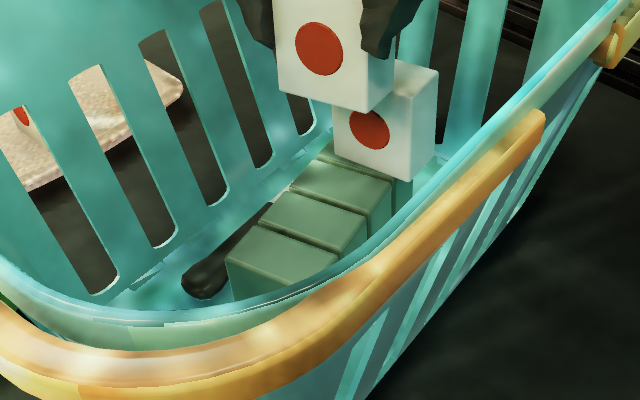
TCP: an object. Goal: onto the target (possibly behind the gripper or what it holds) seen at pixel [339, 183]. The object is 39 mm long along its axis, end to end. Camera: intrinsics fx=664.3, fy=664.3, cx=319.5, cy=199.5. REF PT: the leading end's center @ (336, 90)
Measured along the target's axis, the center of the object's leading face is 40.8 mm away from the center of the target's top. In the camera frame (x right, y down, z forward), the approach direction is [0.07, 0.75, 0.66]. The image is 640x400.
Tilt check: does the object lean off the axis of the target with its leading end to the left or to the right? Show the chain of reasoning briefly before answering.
Leading end at (336, 90)
30 mm back along its center line: (334, 6)
If it were straight, that would be at (331, 9)
The difference has a component of 3.1 px to the right
At about 3.14 px/mm, that's 3.1 / 3.14 = 1.0 mm
Its rear end leans asin(1.0 / 30) = 2° that way, so its leading end points to the left
=> Left
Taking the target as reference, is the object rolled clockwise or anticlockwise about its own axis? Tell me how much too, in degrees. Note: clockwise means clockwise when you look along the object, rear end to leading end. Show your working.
Across its leading end, its midline runs from (293, 79) to (381, 102)
Matched to the target, that would run from (293, 80) to (381, 101)
So it's rolled about 1° clockwise
=> Clockwise, 1 degree
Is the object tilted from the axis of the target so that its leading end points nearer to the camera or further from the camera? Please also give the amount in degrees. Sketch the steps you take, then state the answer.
Leading end at (336, 90)
30 mm back along its center line: (334, 6)
If it were straight, that would be at (331, 9)
The difference has a component of 3.0 px further from the camera
At about 1.41 px/mm, that's 3.0 / 1.41 = 2.1 mm
Its rear end leans asin(2.1 / 30) = 4° that way, so its leading end points nearer to the camera
=> Nearer, 4 degrees
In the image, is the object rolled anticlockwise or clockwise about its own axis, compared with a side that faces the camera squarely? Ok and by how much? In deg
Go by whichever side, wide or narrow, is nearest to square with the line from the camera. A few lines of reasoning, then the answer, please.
Across its leading end, its midline runs from (293, 79) to (381, 102)
Square to the camera, that would run from (285, 91) to (386, 89)
So it's rolled about 31° clockwise
=> Clockwise, 31 degrees
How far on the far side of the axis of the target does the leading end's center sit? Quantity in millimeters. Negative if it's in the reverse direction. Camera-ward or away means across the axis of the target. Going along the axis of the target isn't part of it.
1.9
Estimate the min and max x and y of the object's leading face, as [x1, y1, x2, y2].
[277, 68, 394, 115]
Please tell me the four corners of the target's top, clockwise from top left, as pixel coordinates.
(312, 157), (392, 181), (369, 213), (286, 185)
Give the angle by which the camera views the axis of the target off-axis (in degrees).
50 degrees
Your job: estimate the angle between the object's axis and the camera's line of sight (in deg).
62 degrees
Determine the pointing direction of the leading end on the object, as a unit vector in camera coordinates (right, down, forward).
[0.03, 0.79, 0.61]
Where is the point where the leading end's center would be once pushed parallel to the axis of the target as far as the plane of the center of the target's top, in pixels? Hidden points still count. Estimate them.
(341, 180)
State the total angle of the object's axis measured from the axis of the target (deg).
4 degrees
